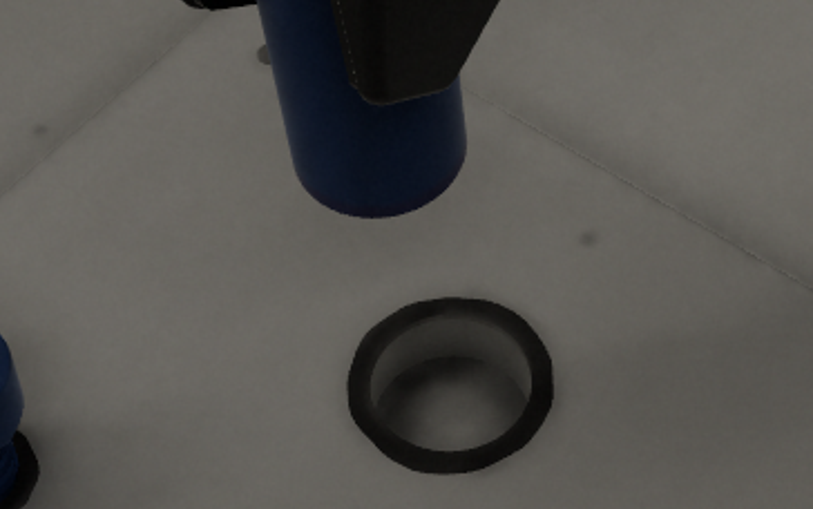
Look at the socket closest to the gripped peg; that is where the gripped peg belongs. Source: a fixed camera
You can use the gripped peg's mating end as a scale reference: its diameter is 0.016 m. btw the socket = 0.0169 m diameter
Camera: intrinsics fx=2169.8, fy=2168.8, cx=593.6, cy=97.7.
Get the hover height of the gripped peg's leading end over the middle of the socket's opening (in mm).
39.9 mm
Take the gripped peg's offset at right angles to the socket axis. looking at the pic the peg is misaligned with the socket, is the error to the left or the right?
to the left
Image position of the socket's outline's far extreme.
[446, 314]
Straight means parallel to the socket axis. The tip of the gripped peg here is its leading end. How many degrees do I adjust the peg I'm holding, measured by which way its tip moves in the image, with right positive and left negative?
-3°
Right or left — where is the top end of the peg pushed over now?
It is pushed over to the left.
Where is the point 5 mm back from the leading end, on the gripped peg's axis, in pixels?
[374, 116]
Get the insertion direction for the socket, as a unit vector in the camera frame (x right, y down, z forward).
[-0.03, 0.65, 0.76]
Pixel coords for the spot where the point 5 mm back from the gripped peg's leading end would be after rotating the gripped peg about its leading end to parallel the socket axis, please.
[377, 114]
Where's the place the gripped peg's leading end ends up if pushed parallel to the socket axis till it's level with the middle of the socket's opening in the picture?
[397, 387]
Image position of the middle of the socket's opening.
[450, 381]
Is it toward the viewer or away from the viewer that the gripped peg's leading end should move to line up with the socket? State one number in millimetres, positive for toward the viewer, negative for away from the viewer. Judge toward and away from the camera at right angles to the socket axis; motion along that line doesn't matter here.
-0.3
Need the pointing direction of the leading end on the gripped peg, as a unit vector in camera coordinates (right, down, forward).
[0.02, 0.61, 0.79]
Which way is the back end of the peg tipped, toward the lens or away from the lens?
Toward the lens
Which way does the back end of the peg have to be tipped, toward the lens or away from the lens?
Away from the lens
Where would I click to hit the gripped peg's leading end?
[380, 149]
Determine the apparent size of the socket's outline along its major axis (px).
162 px
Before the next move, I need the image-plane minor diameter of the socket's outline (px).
137 px
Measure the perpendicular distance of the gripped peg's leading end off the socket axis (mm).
5.7 mm
